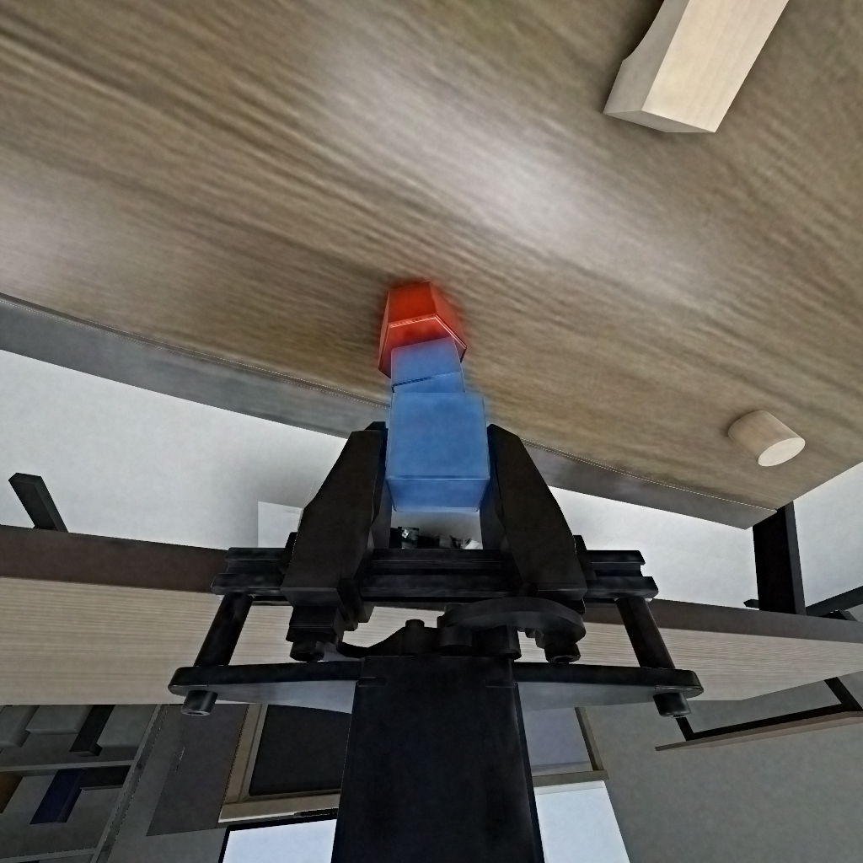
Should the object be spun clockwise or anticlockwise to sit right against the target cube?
anticlockwise
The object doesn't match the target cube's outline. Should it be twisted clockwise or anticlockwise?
anticlockwise
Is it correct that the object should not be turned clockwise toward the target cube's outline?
Yes
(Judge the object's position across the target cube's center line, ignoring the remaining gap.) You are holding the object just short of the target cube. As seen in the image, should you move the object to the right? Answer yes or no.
No
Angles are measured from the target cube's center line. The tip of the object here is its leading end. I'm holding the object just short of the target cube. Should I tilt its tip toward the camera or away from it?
Away from the camera.
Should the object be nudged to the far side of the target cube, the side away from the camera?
Yes
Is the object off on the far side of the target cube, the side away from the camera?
No
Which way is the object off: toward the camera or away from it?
Toward the camera, 8.2 mm.
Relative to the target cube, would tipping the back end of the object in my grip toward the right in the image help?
Yes
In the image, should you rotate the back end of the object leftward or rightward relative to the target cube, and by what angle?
Rightward, 6°
